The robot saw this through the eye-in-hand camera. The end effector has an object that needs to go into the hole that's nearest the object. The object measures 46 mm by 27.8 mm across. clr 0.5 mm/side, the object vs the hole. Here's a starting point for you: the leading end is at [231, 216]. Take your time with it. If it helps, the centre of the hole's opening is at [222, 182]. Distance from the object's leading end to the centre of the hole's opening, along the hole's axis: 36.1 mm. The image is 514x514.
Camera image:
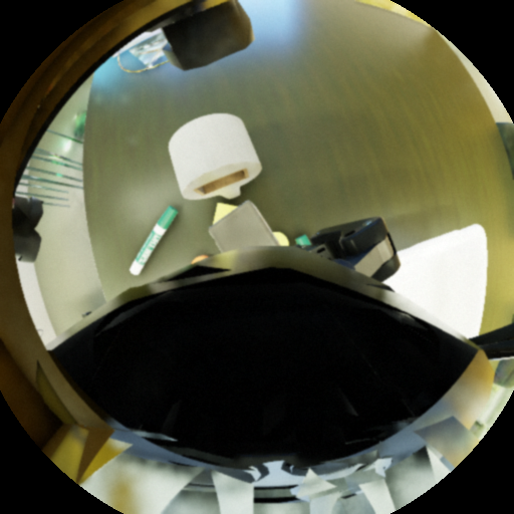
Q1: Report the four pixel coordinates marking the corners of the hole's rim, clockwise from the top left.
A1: [196, 188], [243, 169], [246, 178], [205, 194]
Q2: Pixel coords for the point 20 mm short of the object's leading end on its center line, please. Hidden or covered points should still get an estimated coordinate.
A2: [242, 233]
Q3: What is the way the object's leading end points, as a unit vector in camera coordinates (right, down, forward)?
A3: [-0.53, -0.85, 0.06]
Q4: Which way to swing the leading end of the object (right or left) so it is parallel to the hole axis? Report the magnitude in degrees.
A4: 11.6° right
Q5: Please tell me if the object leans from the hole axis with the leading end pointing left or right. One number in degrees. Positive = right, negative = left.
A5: -11.6
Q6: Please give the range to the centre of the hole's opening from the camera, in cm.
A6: 20.3 cm
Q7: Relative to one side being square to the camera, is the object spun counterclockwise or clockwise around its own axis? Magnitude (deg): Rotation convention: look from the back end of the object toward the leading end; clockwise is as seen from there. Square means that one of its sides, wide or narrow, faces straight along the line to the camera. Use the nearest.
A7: 10.5° counterclockwise
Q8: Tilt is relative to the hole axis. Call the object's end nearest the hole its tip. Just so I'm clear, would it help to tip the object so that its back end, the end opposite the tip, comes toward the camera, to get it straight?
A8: No
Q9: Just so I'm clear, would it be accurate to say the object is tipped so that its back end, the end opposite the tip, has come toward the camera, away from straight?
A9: Yes
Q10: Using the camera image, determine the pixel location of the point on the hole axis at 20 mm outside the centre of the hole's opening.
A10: [228, 200]
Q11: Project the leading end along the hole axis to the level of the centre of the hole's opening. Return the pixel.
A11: [219, 181]
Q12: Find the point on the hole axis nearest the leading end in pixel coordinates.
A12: [234, 216]
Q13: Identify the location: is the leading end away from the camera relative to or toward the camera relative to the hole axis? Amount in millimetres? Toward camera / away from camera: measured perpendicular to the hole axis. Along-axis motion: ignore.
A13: Can't tell exactly from this view: probably between 13.0 mm toward and 1.0 mm away. I'd look again from closer, or from another side.
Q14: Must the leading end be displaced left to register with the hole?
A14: no
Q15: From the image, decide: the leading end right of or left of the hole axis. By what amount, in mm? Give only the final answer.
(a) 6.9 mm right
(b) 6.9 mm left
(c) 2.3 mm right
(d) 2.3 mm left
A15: d
